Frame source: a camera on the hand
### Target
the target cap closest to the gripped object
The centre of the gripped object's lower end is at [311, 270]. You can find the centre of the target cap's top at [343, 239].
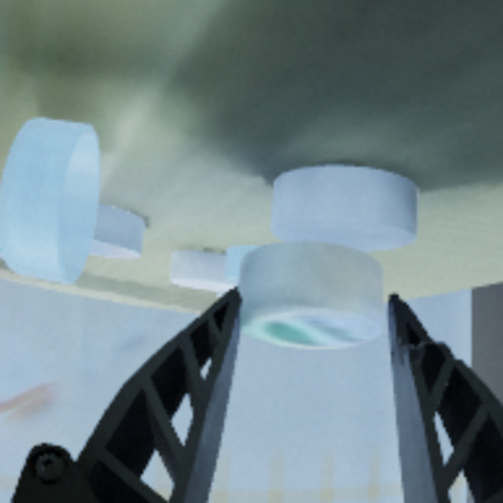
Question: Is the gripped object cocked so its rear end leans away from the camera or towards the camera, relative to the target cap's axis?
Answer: towards

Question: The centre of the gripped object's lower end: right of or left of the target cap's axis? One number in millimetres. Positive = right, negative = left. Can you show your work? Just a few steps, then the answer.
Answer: Leading end at [311, 270], target cap at [343, 239]
Gap along the axis ≈ 7.6 mm
Pushed straight on, it lands at [313, 238]
Its miss has a component of 29.9 px left
Scale that way ≈ 4.32 px/mm
Offset = 29.9 / 4.32 = 6.9 mm
Answer: -6.9

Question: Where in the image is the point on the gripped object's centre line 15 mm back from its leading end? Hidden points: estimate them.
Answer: [308, 332]

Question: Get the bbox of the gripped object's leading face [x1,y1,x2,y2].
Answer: [240, 239, 383, 294]

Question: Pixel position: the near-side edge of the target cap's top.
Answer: [346, 223]

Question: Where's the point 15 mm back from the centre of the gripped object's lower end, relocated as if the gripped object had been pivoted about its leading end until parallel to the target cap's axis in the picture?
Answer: [307, 334]

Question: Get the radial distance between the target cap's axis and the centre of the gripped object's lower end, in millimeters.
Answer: 6.9 mm
